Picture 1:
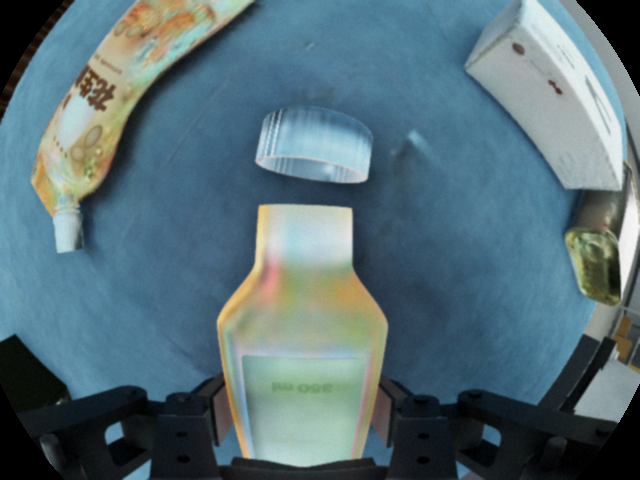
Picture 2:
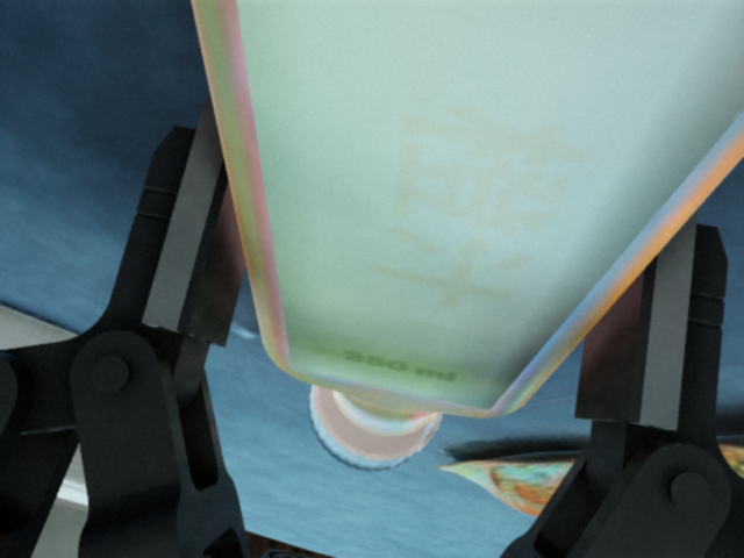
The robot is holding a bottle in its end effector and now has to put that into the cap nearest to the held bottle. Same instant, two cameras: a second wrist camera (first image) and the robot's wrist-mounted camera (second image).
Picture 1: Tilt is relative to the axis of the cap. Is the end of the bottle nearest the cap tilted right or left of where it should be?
left
